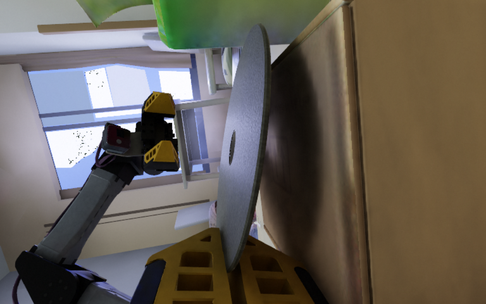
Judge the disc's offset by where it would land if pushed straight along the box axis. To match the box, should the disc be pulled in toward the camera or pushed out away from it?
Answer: Pulled in

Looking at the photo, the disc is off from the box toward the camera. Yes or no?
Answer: No

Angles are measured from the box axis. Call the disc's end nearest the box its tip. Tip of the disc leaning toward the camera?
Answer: No

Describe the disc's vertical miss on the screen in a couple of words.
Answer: Too far up

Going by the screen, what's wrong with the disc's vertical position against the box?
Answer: It's high

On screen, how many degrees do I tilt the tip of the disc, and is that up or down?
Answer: 14°, up

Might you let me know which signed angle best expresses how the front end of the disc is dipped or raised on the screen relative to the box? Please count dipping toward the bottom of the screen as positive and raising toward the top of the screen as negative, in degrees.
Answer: +14°

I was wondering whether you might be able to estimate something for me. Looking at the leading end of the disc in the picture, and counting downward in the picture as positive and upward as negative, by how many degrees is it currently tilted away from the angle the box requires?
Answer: +14°
